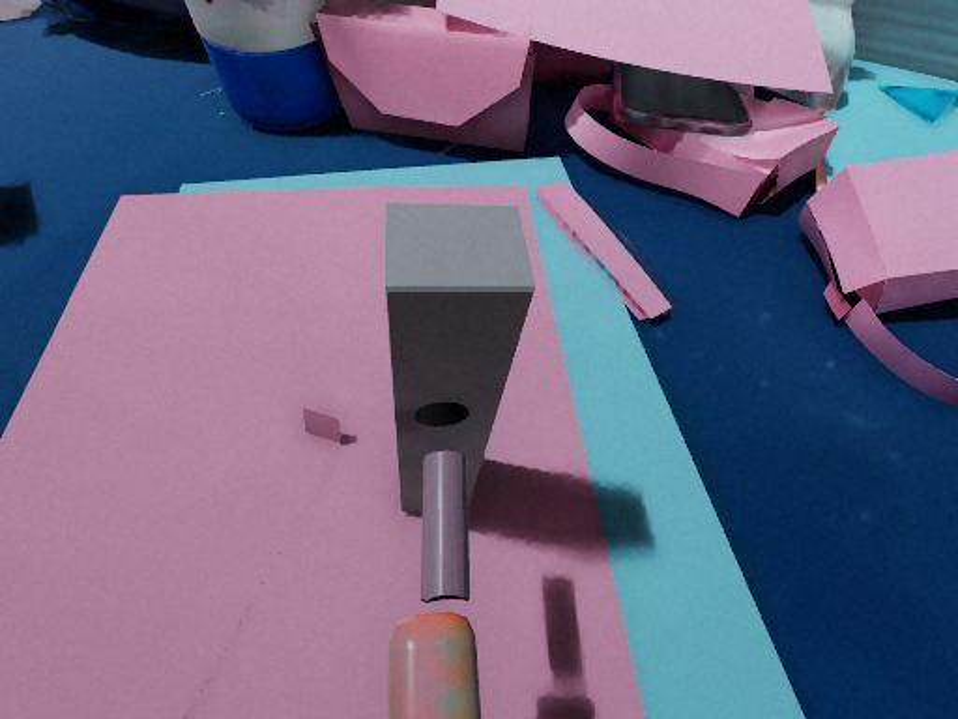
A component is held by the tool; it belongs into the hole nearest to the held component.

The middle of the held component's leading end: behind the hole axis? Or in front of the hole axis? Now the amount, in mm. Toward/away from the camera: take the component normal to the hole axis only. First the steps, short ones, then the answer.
Leading end at (445, 458), hole at (442, 414)
Gap along the axis ≈ 11.2 mm
Pushed straight in, it lands at (442, 409)
Its miss has a component of 5.5 px toward the viewer
Scale that way ≈ 2.12 px/mm
Offset = 5.5 / 2.12 = 2.6 mm
=> In front, 2.6 mm
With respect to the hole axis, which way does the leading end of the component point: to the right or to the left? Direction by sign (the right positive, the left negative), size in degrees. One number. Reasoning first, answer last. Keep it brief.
Leading end at (445, 458)
30 mm back along its center line: (451, 625)
If it were straight, that would be at (456, 624)
The difference has a component of 4.6 px to the left
At about 5.89 px/mm, that's 4.6 / 5.89 = 0.8 mm
Its tail end leans asin(0.8 / 30) = 2° that way, so its leading end points to the right
=> 2
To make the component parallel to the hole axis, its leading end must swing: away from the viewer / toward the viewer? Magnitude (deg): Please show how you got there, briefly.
If it were straight, the component would be seen about 68° from end-on
It's seen about 69° from end-on
Its tail end leans 69 - 68 = 1° away from the viewer, so its leading end points toward the viewer
=> Away, 1 degree
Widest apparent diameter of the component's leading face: 43 px
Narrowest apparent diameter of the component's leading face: 16 px
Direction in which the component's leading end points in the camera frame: [-0.07, -0.85, 0.53]
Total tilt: 2 degrees
